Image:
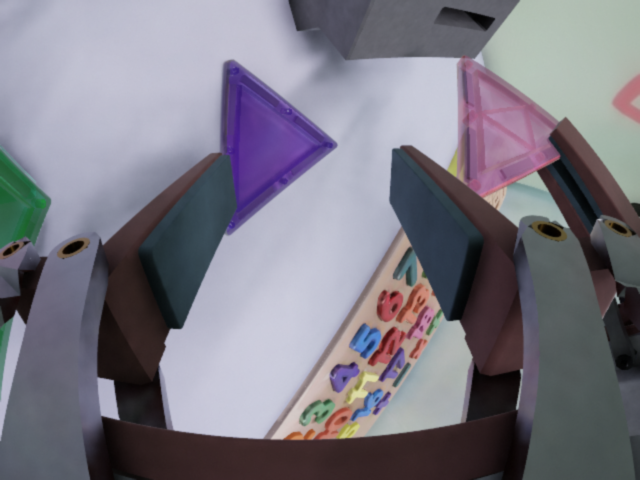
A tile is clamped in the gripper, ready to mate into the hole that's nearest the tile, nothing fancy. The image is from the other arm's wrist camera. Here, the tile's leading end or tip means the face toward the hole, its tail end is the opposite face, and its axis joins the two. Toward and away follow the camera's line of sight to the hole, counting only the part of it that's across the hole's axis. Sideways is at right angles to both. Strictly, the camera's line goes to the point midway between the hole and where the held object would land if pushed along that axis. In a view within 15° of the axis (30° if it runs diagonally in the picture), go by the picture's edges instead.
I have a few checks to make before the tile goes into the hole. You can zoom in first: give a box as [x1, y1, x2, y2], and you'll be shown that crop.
[290, 0, 580, 290]
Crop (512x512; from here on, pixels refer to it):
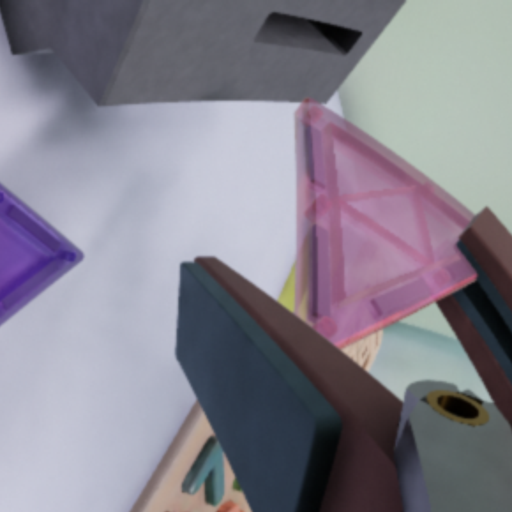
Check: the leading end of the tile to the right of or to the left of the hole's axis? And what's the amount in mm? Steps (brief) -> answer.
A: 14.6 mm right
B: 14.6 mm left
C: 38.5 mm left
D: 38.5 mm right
Leading end at [301, 105], hole at [313, 35]
Gap along the axis ≈ 16.8 mm
Pushed straight in, it lands at [257, 58]
Its miss has a component of 55.3 px left
Scale that way ≈ 3.78 px/mm
Offset = 55.3 / 3.78 = 14.6 mm
=> B
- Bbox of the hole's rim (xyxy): [252, 11, 363, 56]
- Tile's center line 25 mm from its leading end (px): [370, 186]
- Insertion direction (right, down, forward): [-0.44, -0.87, 0.21]
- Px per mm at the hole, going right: 3.7
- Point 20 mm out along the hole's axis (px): [365, 89]
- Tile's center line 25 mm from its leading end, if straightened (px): [369, 187]
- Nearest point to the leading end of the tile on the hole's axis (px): [357, 80]
